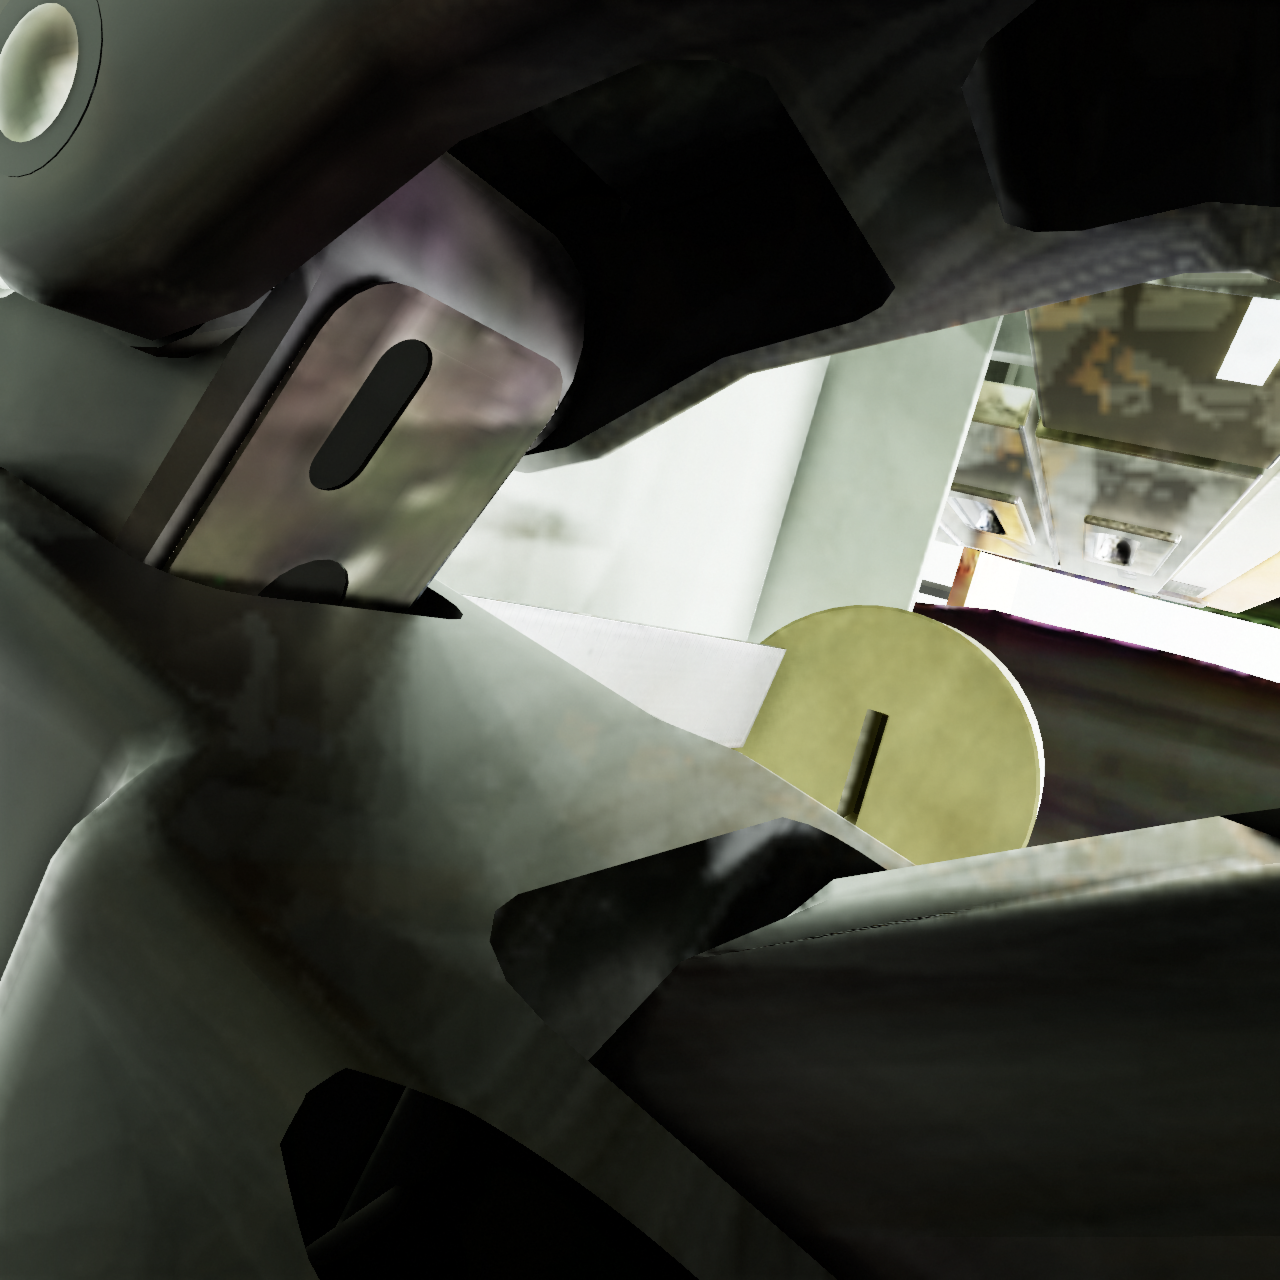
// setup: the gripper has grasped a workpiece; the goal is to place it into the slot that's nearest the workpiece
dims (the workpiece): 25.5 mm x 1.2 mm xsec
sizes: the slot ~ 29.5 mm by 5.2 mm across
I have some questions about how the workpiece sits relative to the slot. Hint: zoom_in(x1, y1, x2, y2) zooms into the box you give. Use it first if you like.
zoom_in(570, 380, 1000, 810)
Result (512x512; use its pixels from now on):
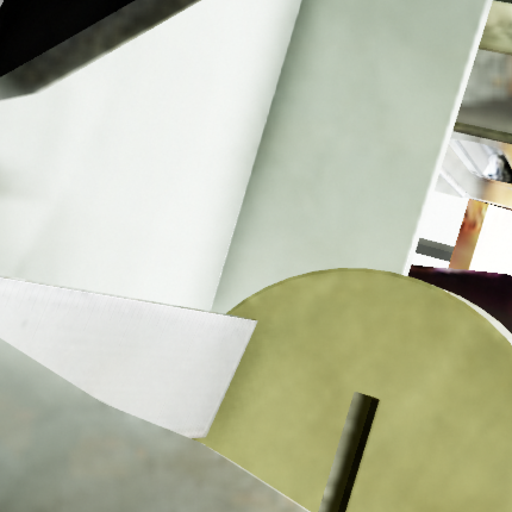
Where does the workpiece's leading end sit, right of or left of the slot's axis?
left
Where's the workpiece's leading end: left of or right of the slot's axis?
left
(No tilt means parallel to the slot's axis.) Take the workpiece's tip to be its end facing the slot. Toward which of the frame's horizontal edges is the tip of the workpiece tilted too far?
Toward the bottom edge
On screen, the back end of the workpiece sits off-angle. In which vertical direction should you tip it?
Down
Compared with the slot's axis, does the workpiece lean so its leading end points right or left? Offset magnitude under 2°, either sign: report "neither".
right
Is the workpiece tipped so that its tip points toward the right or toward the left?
Its tip points toward the right.
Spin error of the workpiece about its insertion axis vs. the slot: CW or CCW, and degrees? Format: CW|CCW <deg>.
CW 8
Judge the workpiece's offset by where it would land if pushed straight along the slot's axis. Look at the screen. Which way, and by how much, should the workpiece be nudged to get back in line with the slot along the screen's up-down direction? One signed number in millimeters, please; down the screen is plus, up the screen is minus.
+17.5 mm
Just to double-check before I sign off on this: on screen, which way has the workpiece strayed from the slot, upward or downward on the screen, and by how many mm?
Upward, 17.5 mm
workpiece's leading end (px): [229, 378]
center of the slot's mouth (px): [345, 465]
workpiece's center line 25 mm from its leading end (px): [174, 375]
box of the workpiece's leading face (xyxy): [201, 318, 258, 437]
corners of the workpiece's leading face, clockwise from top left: [253, 318], [258, 320], [206, 437], [201, 435]
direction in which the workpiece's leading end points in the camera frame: [0.50, 0.07, 0.86]
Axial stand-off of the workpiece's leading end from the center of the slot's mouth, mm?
Hard to tell when looking along the axis: roughly 0 to 24 mm. A side view would settle it.
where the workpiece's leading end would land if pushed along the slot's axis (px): [249, 377]
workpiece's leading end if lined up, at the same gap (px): [330, 471]
